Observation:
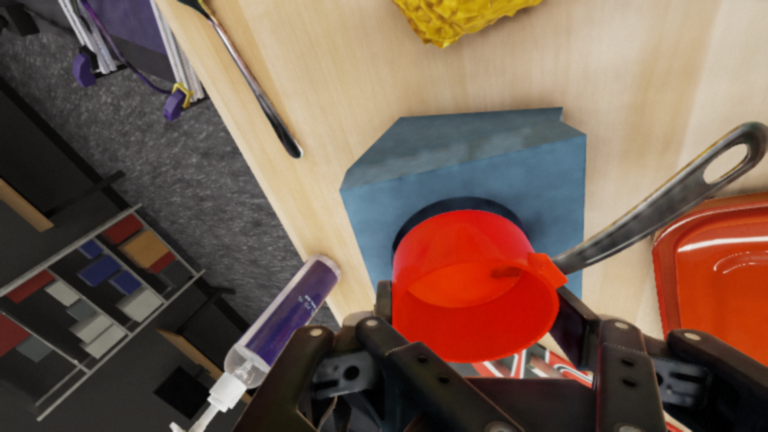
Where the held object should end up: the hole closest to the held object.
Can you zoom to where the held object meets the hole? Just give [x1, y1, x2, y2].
[270, 120, 540, 390]
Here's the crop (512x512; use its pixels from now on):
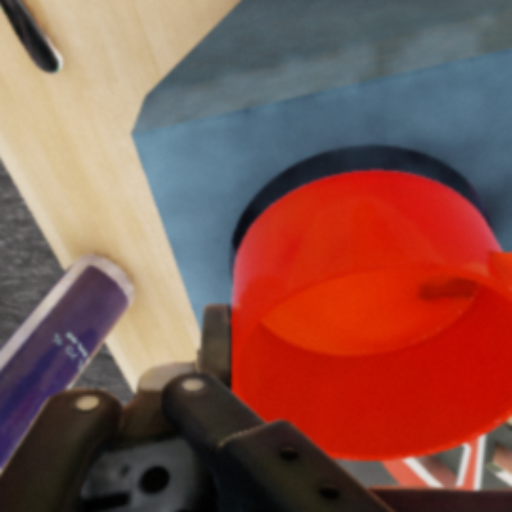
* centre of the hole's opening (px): (359, 263)
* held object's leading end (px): (360, 270)
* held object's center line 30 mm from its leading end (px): (378, 357)
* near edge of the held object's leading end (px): (332, 172)
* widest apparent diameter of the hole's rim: 266 px
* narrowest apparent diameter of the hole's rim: 212 px
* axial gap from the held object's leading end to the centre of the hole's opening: 4.6 mm
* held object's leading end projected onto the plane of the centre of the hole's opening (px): (357, 260)
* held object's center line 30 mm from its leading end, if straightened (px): (381, 346)
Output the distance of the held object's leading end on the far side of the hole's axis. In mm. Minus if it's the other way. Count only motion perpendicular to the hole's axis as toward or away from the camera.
-1.0
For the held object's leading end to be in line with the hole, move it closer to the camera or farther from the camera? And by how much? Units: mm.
farther, 1.0 mm
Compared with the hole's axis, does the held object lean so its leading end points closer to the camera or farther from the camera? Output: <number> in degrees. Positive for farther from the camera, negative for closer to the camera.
-7.1
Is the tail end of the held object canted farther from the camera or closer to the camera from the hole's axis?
farther
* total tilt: 7.6°
